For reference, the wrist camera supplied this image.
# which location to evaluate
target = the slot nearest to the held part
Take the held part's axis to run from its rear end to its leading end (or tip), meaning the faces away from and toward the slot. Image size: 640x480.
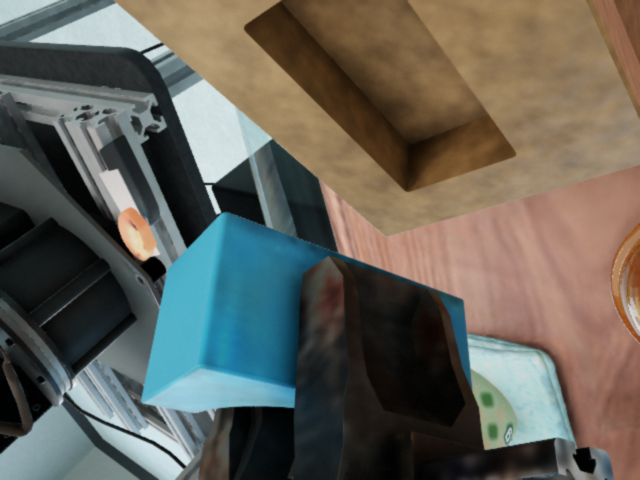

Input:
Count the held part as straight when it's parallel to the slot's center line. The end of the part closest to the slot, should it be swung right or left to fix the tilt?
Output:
It should be swung right.
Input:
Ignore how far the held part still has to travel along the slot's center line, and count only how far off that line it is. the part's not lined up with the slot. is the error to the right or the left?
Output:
to the left
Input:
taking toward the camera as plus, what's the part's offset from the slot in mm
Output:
-23.4 mm
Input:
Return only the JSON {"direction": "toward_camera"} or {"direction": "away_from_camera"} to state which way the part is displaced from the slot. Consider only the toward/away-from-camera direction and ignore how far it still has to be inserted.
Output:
{"direction": "away_from_camera"}
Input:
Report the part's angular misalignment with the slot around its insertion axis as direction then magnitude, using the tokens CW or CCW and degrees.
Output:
CCW 17
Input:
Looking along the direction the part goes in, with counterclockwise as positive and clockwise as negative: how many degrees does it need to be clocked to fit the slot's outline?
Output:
-17°
